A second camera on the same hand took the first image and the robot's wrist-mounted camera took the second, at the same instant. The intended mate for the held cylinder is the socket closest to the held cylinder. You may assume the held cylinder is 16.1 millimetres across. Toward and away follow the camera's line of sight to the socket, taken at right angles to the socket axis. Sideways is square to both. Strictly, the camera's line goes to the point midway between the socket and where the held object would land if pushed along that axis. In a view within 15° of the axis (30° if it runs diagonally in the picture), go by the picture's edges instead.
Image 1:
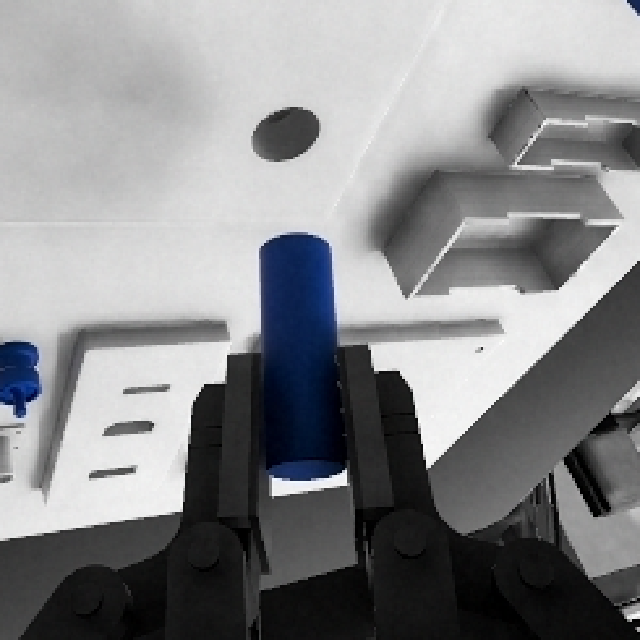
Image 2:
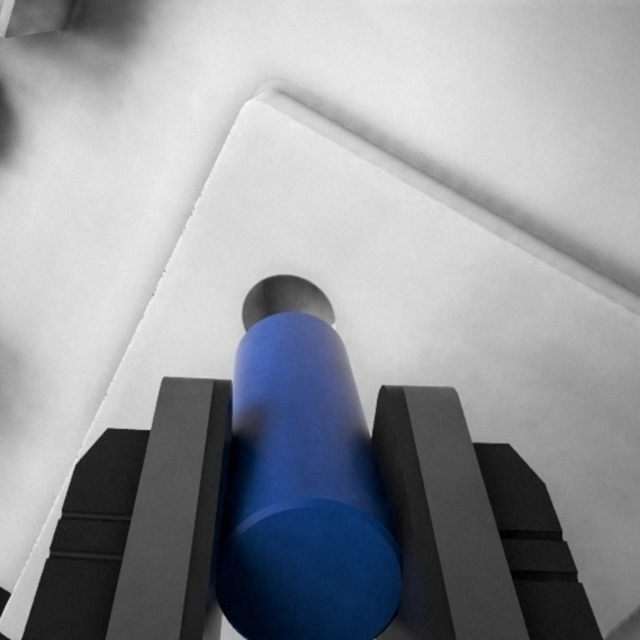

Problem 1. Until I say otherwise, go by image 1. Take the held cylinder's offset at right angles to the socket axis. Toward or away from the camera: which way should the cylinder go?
Toward the camera
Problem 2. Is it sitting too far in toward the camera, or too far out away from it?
Too far out away from it
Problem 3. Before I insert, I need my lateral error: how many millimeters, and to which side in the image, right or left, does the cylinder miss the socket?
8.0 mm, left
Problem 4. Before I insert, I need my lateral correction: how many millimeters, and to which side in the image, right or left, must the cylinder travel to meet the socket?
8.0 mm, right
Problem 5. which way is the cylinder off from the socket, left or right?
left
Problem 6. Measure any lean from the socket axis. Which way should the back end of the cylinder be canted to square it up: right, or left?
It should be canted right.
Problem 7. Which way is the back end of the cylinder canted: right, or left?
It's canted left.
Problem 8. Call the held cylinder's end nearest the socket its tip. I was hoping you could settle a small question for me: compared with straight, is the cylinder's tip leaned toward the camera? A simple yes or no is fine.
Yes
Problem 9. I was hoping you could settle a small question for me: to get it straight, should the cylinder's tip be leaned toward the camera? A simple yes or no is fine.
No
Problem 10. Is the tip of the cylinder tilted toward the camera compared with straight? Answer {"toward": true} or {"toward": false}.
{"toward": true}
